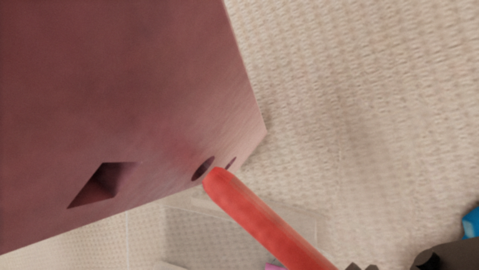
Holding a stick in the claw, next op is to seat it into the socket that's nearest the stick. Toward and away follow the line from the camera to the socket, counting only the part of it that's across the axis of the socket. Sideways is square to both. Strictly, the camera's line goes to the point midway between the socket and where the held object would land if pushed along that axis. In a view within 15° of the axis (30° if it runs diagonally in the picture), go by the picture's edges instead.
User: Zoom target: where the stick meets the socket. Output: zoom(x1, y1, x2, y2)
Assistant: zoom(160, 110, 310, 260)
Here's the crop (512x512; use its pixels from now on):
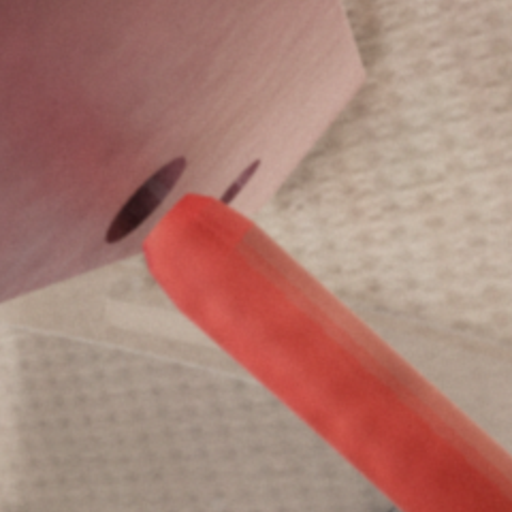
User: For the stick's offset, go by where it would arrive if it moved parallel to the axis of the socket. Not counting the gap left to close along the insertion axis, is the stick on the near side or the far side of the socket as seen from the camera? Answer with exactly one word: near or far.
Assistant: near
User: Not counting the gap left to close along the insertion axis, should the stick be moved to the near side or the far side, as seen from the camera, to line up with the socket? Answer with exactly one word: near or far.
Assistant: far
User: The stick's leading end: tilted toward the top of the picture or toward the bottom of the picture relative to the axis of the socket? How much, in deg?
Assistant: 1° up
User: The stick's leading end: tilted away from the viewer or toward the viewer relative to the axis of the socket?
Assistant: Toward
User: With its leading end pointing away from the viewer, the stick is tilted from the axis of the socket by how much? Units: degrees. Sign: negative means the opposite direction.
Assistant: -7
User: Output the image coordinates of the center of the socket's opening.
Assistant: (147, 199)
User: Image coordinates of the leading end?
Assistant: (165, 218)
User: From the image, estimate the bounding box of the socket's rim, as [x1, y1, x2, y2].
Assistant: [105, 156, 186, 243]
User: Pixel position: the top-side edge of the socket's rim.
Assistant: (186, 158)
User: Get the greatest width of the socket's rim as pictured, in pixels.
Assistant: 116
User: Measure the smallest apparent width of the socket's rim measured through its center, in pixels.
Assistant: 27
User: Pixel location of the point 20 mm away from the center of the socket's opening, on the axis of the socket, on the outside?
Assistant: (255, 298)
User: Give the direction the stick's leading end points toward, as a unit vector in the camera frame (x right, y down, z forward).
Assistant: [-0.74, -0.66, 0.10]
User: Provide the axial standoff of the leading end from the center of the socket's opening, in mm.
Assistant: 4.4
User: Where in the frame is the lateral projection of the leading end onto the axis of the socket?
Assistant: (170, 220)
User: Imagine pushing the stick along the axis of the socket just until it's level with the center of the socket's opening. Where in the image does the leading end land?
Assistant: (142, 196)
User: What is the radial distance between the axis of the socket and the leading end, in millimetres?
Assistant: 3.5
